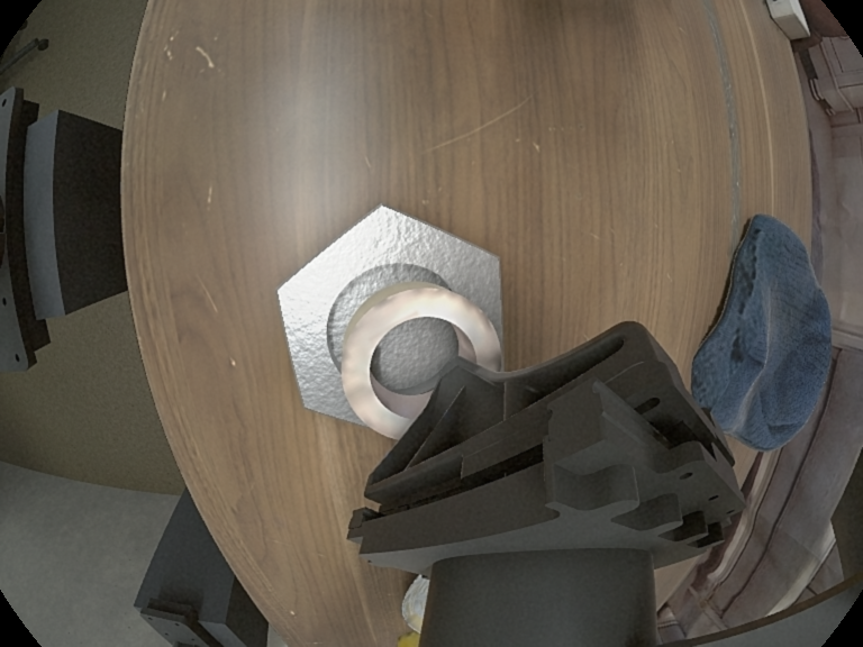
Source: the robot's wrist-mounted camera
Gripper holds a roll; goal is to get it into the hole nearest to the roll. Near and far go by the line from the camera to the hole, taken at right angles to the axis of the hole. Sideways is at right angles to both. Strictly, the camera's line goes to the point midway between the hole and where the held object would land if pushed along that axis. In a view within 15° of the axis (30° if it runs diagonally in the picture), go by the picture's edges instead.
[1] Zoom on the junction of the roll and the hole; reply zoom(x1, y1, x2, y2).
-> zoom(280, 220, 550, 490)
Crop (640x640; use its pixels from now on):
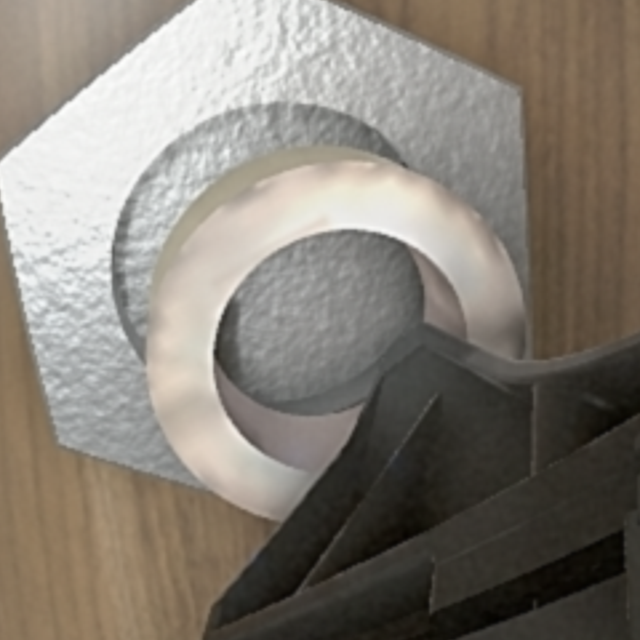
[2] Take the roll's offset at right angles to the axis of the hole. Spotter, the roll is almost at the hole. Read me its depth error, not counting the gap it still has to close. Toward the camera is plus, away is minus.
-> -10.0 mm
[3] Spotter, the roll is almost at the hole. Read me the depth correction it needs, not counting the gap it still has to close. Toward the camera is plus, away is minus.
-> +10.0 mm
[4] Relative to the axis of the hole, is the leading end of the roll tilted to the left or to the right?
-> Left
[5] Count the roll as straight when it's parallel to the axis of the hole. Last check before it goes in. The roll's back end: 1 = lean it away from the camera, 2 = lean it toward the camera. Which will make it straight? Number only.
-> 1
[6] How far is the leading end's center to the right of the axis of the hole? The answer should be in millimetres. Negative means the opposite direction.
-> 3.5
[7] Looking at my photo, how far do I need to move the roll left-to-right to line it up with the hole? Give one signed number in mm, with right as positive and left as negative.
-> -3.5 mm
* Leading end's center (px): (317, 313)
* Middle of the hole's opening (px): (281, 272)
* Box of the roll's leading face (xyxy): [149, 146, 476, 463]
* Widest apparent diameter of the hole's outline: 335 px
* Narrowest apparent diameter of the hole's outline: 317 px
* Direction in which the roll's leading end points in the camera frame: [-0.22, -0.22, 0.95]
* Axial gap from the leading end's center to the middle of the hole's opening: 4.1 mm
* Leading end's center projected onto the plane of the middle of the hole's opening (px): (314, 307)
